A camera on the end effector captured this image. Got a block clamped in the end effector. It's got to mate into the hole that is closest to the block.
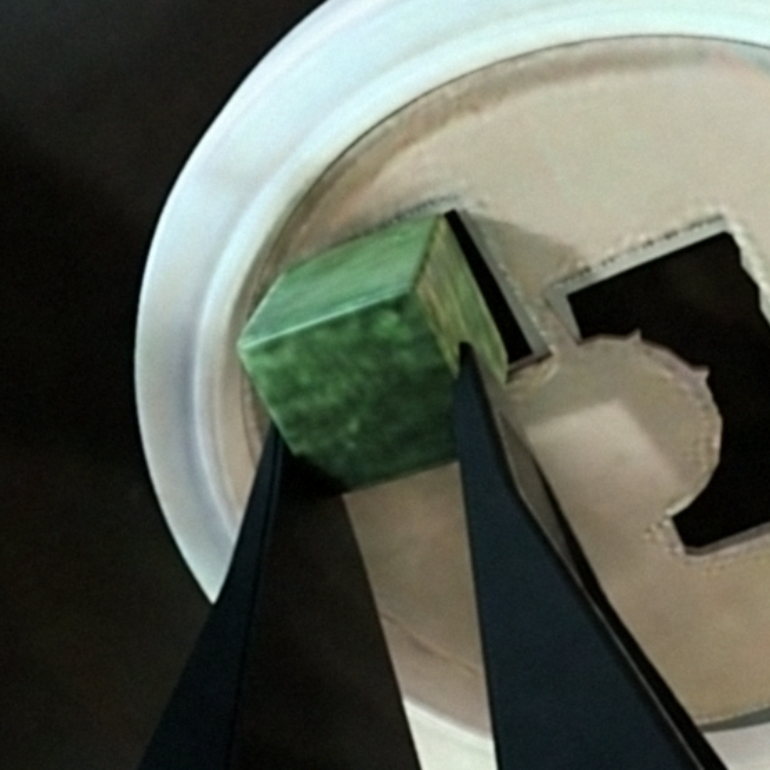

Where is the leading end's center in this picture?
(398, 311)

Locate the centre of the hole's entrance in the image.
(413, 319)

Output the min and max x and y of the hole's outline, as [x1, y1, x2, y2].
[274, 189, 553, 435]

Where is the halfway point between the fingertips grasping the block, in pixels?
(392, 395)

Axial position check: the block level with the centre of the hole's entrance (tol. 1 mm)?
no

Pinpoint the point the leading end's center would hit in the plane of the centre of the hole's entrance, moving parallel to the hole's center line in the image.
(401, 302)

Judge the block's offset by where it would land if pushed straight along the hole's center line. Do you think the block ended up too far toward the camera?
Yes

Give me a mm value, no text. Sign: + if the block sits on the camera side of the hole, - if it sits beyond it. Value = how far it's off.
2.3

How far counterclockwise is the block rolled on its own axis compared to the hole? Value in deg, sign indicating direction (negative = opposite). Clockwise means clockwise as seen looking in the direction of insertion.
-7.1

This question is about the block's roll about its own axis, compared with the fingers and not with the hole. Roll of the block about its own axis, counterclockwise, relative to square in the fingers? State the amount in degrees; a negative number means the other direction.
-2.4
